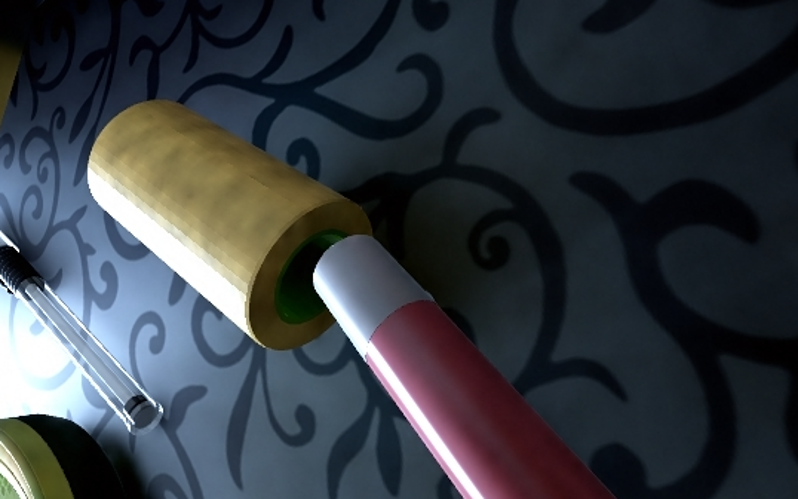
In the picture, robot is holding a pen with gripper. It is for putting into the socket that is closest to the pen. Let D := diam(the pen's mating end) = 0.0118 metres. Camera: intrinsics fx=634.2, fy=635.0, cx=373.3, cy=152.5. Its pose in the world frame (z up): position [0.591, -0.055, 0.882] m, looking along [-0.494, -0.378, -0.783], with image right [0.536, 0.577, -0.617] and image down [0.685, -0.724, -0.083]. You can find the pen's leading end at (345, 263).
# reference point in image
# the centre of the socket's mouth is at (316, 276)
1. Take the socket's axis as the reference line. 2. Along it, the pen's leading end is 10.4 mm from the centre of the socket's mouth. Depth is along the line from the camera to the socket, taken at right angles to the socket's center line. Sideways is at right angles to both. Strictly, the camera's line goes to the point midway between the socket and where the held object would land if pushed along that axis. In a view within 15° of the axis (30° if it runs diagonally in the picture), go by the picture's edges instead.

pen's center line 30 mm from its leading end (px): (474, 422)
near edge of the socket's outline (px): (291, 260)
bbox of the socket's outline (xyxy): [279, 234, 349, 318]
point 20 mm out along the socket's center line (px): (406, 340)
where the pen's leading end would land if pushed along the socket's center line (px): (298, 232)
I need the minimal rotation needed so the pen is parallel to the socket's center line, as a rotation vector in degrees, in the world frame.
[-5, 12, 8]
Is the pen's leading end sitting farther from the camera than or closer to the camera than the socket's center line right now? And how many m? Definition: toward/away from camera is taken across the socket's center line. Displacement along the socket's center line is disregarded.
closer, 0.0103 m
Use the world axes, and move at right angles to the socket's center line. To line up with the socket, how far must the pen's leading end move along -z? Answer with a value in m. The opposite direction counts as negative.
0.0075
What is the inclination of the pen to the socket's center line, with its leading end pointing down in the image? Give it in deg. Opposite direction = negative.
-13.0
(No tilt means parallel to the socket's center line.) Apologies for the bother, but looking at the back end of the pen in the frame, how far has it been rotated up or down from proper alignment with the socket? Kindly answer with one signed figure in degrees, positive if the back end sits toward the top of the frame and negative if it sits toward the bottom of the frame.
-13.0°
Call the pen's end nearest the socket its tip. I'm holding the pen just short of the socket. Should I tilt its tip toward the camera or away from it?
Toward the camera.
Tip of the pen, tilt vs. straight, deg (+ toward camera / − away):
-8.4°
